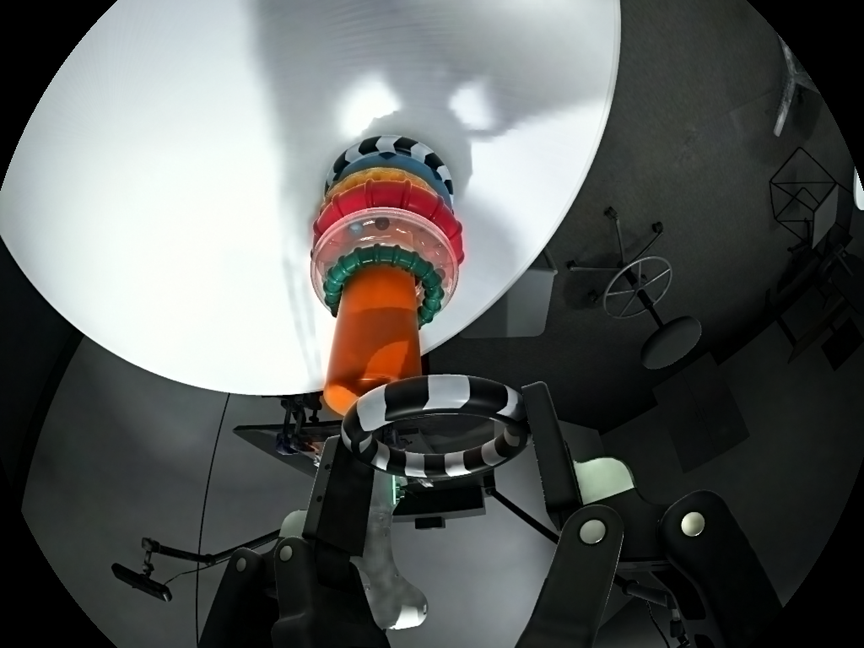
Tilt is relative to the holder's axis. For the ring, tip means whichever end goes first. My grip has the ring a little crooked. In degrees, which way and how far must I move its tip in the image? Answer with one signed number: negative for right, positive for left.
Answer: 2°
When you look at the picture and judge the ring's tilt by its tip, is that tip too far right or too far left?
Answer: The tip is too far right.
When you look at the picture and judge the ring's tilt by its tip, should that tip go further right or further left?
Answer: The tip should go further left.
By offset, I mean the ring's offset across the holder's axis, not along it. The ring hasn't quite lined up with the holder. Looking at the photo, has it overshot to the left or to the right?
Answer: It has overshot to the right.
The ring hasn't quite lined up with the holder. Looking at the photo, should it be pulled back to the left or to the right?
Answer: It should be pulled back to the left.
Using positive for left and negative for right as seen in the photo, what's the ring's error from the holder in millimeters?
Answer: -22.6 mm
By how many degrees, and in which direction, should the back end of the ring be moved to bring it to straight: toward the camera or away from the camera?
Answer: 5°, away from the camera
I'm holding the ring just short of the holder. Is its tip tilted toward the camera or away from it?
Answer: Away from the camera.
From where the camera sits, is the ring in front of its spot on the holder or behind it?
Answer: in front
